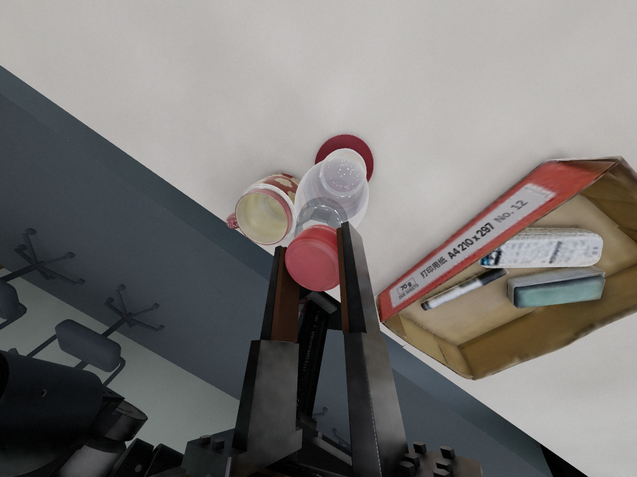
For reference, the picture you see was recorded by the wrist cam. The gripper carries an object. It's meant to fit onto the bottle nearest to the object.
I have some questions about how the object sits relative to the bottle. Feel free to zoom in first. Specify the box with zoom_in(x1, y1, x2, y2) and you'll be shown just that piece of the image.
zoom_in(270, 200, 380, 310)
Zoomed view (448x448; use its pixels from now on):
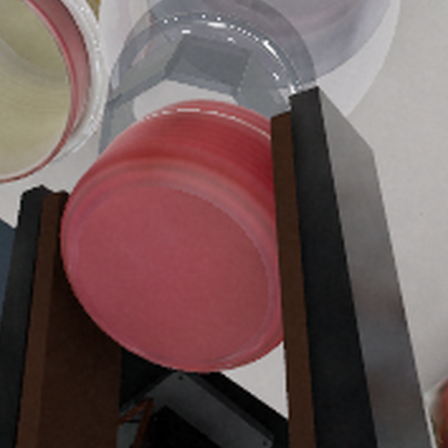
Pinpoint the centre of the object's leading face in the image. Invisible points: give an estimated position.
[215, 206]
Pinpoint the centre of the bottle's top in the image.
[184, 158]
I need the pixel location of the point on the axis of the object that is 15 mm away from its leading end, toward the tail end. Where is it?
[179, 263]
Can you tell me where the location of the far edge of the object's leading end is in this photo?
[182, 290]
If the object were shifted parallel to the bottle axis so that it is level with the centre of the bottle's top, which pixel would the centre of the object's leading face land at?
[222, 185]
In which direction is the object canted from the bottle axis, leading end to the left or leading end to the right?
Right
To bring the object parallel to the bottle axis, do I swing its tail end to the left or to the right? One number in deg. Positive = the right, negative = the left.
+7.9
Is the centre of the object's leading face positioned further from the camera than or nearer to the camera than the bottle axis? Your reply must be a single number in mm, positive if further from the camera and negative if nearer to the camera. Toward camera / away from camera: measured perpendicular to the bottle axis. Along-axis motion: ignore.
+2
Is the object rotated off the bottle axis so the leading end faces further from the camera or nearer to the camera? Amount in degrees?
Further, 0.5°
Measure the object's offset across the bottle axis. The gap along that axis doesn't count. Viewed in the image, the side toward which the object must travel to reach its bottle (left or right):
Left
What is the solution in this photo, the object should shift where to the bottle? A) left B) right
A
